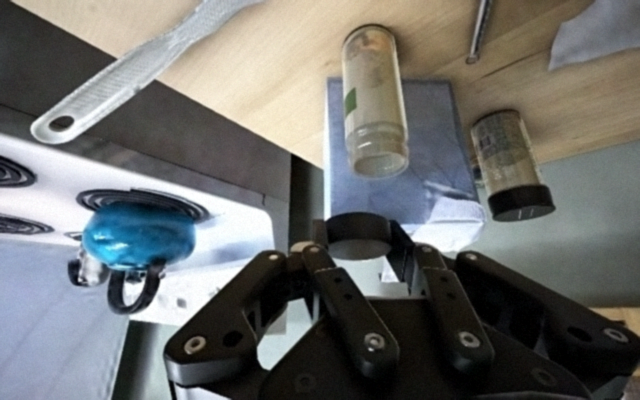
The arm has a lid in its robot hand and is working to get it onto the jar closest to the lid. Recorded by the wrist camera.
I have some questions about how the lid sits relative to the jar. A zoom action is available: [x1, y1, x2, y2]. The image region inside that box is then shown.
[270, 100, 440, 270]
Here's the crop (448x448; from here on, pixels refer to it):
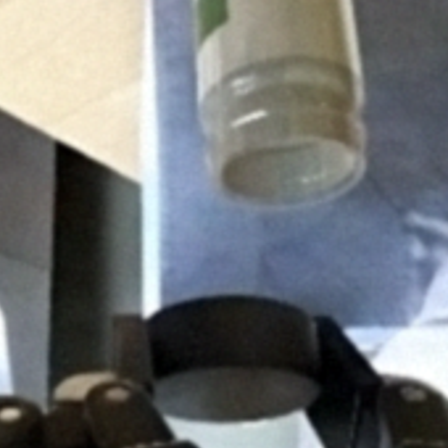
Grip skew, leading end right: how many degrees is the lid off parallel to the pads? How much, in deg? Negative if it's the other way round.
2
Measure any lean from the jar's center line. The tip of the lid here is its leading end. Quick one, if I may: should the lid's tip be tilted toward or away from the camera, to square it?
Toward
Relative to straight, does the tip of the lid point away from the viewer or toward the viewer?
away
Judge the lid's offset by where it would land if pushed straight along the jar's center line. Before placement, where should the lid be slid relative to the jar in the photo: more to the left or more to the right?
It should be slid more to the right.
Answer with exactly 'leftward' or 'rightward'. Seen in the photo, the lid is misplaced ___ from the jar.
leftward
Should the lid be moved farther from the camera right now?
No
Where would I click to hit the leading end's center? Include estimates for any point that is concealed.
(225, 333)
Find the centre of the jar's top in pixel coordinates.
(286, 177)
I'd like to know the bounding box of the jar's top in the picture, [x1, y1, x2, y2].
[209, 137, 365, 210]
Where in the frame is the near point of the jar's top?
(287, 138)
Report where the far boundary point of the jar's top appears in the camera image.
(285, 209)
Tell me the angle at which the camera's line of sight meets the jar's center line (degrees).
63°
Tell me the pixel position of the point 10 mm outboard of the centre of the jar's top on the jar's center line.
(289, 215)
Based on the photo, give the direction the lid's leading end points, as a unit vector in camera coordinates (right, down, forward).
[0.01, -0.87, 0.49]
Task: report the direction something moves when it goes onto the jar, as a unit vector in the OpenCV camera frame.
[-0.01, -0.93, 0.36]
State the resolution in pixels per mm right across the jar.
4.3
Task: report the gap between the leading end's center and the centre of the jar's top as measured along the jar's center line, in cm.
3.53 cm
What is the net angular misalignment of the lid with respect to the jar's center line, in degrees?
8°
